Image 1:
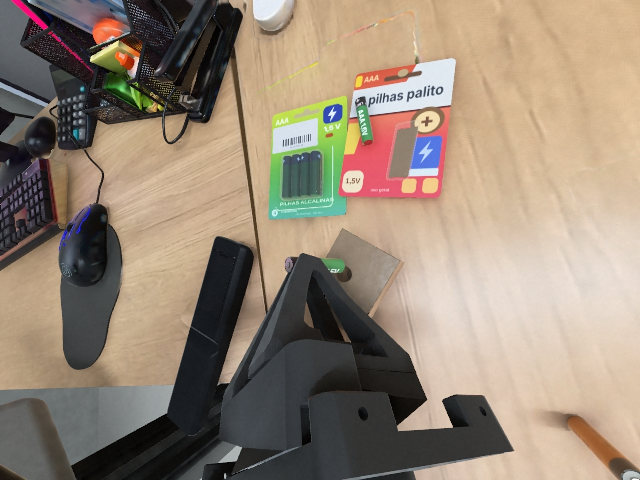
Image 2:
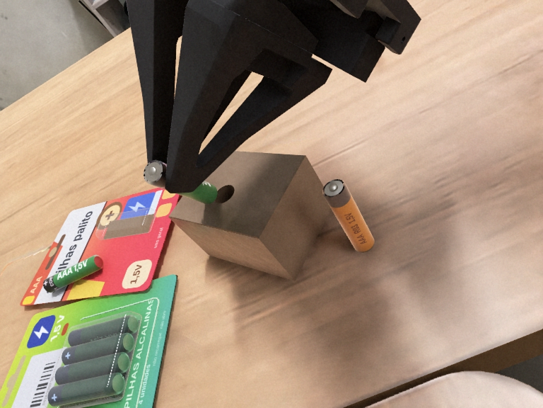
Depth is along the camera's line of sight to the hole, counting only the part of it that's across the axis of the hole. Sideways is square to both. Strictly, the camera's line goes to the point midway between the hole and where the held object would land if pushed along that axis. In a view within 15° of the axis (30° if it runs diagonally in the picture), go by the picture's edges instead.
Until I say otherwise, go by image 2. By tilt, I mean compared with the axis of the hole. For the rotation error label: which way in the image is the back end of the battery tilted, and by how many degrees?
Left, 14°
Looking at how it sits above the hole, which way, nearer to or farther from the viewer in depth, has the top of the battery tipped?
Toward the viewer
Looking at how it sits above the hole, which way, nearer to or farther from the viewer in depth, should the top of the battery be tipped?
Away from the viewer
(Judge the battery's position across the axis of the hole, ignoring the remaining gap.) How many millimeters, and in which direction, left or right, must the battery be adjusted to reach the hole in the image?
5.8 mm, right
